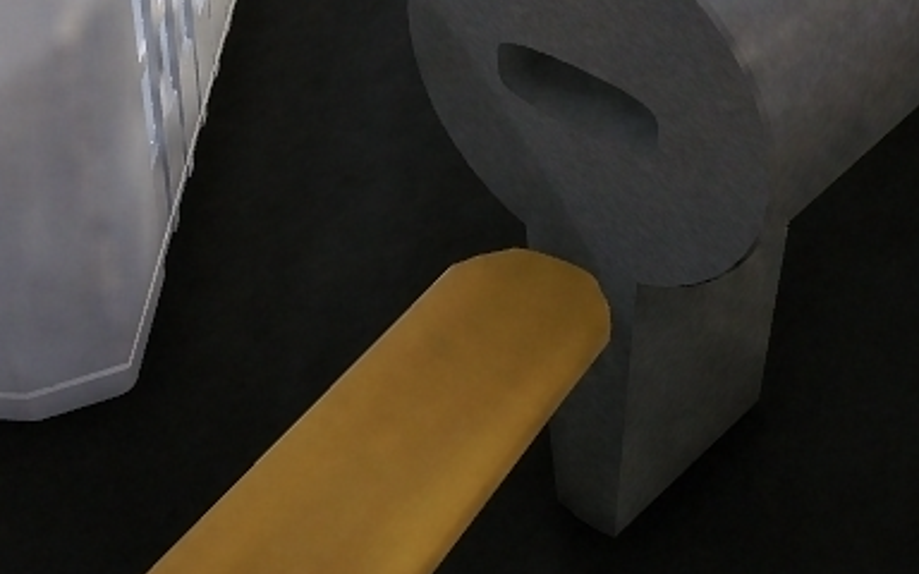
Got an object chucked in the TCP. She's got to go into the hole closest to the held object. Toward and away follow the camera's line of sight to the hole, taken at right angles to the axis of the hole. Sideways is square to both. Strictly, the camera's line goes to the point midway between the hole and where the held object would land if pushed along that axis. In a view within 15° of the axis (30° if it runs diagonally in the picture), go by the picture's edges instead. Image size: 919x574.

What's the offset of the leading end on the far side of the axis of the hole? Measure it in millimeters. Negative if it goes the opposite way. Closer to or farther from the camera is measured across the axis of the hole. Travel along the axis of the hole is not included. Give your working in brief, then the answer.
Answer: Leading end at (550, 277), hole at (574, 98)
Gap along the axis ≈ 13.4 mm
Pushed straight in, it lands at (625, 213)
Its miss has a component of 36.3 px away from the camera
Scale that way ≈ 5.27 px/mm
Offset = 36.3 / 5.27 = 6.9 mm
Answer: +6.9
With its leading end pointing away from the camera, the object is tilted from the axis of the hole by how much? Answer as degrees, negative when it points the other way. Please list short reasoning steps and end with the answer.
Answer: If it were straight, the object would be seen about 57° from end-on
It's seen about 43° from end-on
Its tail end leans 57 - 43 = 14° toward the camera, so its leading end points away from the camera
Answer: +14
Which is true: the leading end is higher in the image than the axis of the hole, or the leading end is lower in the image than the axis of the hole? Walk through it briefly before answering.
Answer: Leading end at (550, 277), hole at (574, 98)
Gap along the axis ≈ 13.4 mm
Pushed straight in, it lands at (625, 213)
Its miss has a component of 121.2 px down in the image
Scale that way ≈ 8.76 px/mm
Offset = 121.2 / 8.76 = 13.8 mm
Answer: lower
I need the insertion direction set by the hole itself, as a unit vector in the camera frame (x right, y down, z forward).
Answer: [0.74, -0.55, 0.40]
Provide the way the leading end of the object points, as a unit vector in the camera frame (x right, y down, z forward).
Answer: [0.58, -0.52, 0.63]
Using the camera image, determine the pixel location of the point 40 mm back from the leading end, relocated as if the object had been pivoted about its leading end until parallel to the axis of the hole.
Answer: (300, 488)
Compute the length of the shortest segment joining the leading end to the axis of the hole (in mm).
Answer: 15.5 mm
